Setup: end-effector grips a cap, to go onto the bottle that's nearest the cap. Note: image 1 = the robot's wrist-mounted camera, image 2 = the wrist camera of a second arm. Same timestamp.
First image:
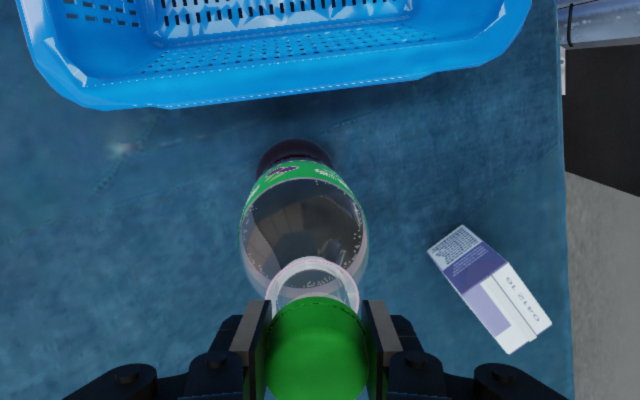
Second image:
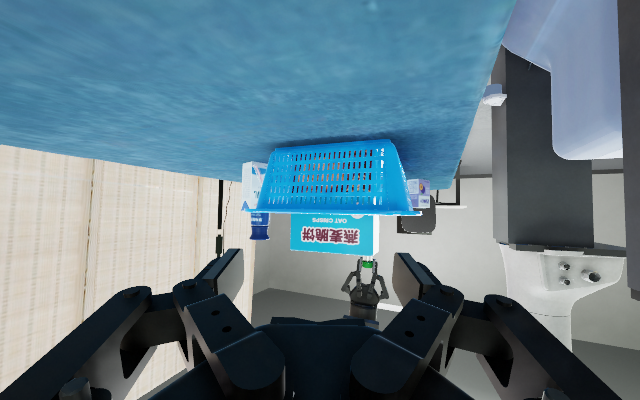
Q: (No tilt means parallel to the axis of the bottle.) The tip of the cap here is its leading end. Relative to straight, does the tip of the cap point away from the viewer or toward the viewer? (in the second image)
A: toward

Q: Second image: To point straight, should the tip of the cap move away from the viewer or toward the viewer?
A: away

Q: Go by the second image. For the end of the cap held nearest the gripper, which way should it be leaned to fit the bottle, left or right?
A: right

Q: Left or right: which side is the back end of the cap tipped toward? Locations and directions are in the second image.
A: Left

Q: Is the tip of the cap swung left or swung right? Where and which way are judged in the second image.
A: It's swung right.

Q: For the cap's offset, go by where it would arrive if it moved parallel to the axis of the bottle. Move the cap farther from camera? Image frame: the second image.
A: No
